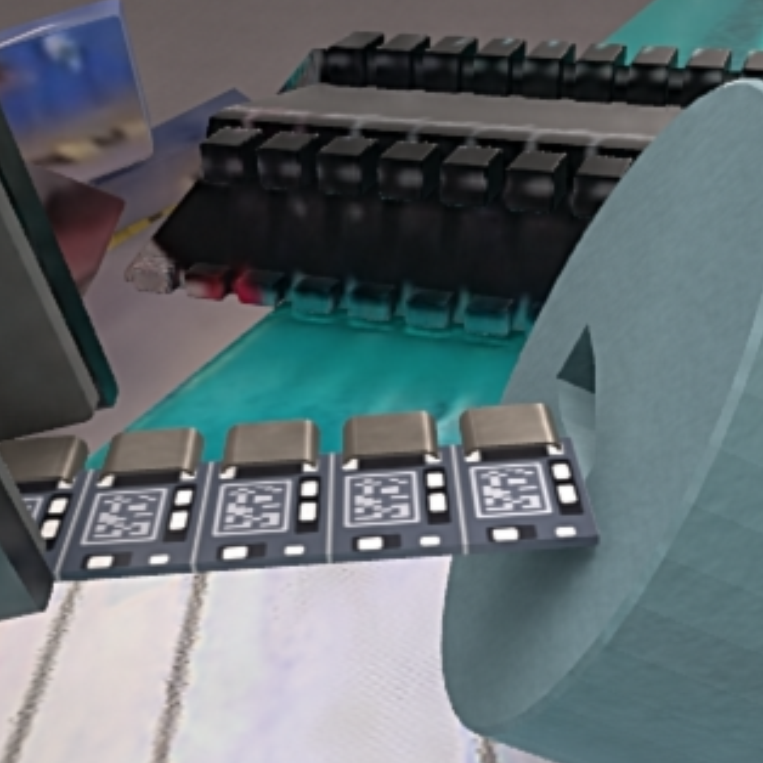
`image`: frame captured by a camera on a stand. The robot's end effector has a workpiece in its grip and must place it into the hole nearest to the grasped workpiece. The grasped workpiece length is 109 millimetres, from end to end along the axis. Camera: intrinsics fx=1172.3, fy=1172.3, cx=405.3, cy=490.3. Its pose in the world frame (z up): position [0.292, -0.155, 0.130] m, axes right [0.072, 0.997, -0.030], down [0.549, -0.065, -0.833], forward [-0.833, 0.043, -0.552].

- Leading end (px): x=581, y=473
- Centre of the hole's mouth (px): x=580, y=405
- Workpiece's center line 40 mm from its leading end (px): x=120, y=508
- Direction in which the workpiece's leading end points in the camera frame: [1.00, -0.08, 0.01]
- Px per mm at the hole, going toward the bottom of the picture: 10.5
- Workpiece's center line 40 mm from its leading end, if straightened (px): x=140, y=291
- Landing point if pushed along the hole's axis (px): x=591, y=477
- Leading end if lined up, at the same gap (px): x=570, y=401
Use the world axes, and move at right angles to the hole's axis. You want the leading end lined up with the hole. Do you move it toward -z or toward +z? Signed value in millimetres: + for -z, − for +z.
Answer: 0.2
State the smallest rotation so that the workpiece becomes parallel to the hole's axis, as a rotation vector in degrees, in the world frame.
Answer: [-27, 1, -5]
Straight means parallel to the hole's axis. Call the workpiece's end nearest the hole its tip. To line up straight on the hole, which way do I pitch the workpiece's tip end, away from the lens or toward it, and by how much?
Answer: Away from the lens, 7°
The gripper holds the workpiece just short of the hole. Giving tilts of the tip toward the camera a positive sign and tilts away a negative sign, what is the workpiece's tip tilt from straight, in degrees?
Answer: +7°
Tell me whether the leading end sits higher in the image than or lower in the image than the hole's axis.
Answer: Lower
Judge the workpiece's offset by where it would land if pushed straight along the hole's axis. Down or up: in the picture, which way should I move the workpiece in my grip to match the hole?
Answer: up
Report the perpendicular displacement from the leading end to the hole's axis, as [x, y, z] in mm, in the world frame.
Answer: [-13.0, 1.6, -0.2]
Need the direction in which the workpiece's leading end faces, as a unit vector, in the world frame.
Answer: [0.03, 1.00, 0.03]
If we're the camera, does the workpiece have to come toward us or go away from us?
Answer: away from us
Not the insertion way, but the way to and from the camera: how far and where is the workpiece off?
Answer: 11.8 mm too close to the camera
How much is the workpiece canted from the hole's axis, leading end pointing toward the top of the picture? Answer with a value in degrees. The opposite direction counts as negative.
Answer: 27
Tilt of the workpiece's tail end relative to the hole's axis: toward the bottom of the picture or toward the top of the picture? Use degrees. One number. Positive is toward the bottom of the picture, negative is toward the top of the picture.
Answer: 27
